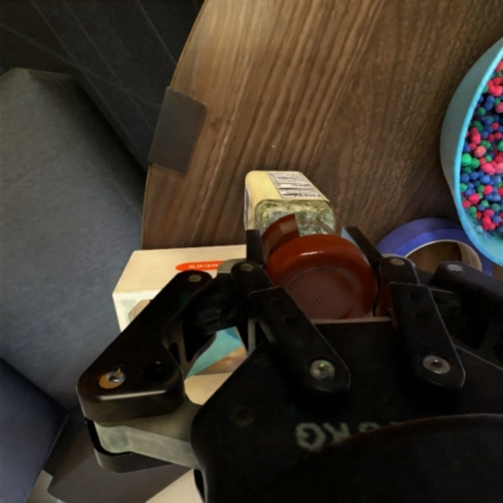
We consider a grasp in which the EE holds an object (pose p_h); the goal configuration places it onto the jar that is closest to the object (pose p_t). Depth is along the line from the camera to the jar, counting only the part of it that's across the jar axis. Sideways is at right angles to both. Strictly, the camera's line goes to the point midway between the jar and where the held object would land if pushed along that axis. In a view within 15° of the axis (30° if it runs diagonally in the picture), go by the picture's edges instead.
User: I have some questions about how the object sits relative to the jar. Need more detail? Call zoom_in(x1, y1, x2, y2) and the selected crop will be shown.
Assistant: zoom_in(230, 180, 430, 380)
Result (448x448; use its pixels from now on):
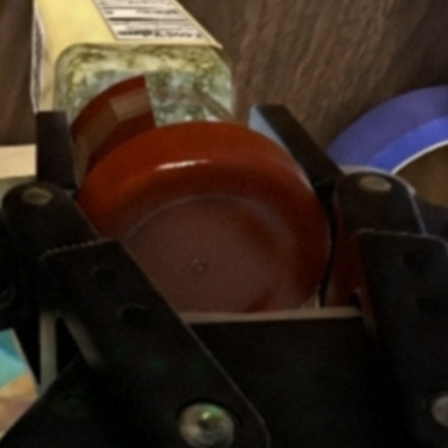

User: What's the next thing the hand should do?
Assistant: Tilt the object's back end 5° to the right and 3° toward the viewer, pivoting on its leading end. Shift the object 2.1 mm away from the viewer. Then push it straight on.

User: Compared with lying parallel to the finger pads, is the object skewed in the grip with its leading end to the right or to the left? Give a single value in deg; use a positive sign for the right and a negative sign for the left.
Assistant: 0

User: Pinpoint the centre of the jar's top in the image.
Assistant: [166, 186]

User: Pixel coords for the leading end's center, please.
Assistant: [187, 226]

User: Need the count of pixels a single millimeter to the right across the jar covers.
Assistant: 4.8

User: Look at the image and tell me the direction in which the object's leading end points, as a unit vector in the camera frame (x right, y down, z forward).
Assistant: [-0.04, -0.51, 0.86]

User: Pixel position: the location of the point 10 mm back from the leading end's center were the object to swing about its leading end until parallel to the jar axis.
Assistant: [202, 256]

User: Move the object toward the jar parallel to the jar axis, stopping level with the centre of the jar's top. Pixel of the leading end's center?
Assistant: [162, 177]
